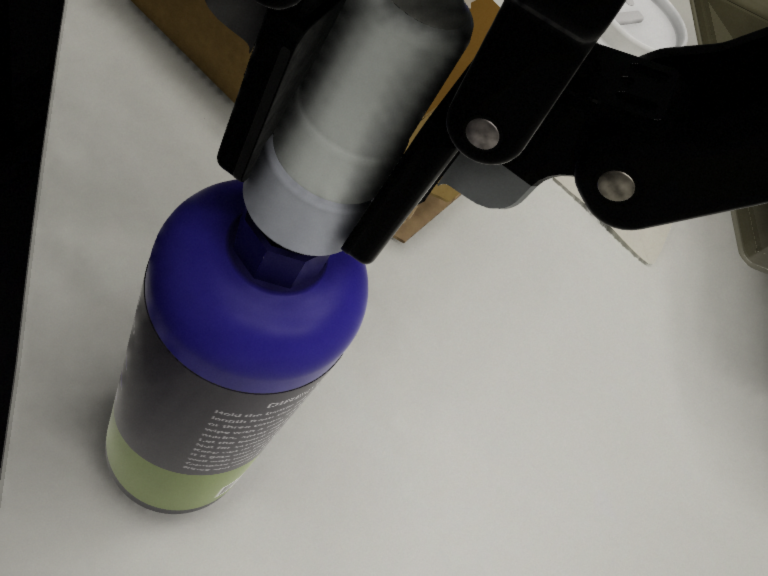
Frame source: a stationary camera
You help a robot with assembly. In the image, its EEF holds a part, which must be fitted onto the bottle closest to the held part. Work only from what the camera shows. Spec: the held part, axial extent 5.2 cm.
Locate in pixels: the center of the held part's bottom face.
x=303, y=205
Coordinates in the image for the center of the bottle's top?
x=294, y=218
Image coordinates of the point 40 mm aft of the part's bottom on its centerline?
x=390, y=52
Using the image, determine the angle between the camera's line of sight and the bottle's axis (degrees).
38 deg
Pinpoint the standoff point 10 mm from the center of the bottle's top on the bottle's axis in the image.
x=308, y=188
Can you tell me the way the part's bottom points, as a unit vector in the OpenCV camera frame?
[-0.43, 0.53, 0.73]
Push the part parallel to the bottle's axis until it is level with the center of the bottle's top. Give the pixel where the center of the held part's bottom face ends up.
x=301, y=208
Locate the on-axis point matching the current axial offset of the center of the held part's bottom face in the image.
x=295, y=214
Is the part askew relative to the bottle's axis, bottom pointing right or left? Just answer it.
left
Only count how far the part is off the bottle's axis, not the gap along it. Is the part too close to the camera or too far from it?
Too far
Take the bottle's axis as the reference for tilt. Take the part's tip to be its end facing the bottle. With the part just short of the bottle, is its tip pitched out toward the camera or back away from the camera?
Out toward the camera
